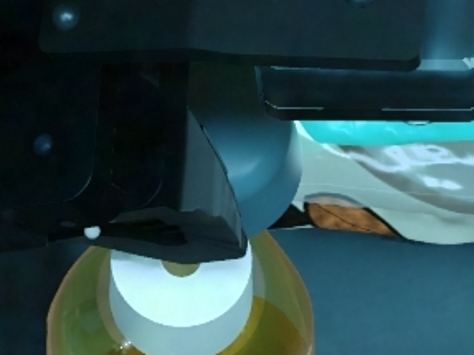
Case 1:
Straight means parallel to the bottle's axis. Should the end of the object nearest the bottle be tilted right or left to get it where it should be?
left

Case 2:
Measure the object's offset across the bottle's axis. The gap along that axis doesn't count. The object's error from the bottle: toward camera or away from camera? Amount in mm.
Away from camera, 17.1 mm.

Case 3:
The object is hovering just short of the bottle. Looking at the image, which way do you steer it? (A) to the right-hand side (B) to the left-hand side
B
